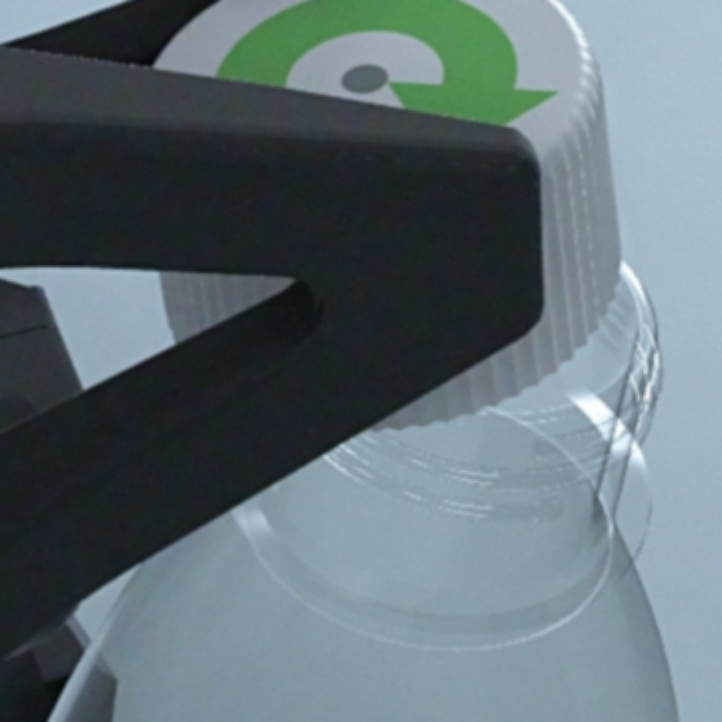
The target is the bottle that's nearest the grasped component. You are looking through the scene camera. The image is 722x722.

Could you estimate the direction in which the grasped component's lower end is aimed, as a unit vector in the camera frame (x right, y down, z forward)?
[0.07, 0.79, 0.61]
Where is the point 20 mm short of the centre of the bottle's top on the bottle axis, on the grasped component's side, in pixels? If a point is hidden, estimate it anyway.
(521, 77)
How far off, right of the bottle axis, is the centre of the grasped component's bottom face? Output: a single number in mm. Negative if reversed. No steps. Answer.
-5.9
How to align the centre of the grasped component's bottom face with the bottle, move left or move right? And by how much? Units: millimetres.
right, 5.9 mm
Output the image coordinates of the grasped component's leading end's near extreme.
(362, 432)
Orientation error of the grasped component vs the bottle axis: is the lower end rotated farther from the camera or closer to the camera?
farther
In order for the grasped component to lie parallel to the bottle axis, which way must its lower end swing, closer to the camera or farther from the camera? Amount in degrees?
closer, 4°
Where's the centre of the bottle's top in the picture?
(473, 300)
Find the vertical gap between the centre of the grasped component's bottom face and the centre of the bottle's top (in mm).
8.4 mm
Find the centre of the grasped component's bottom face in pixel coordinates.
(393, 273)
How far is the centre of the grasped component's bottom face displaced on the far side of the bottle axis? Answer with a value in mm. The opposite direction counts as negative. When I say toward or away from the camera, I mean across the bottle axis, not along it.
-9.6
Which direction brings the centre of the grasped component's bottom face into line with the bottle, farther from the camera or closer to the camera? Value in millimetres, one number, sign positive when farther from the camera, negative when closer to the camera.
+9.6
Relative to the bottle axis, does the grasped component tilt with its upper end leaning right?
no
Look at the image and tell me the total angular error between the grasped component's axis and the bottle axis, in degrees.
15°
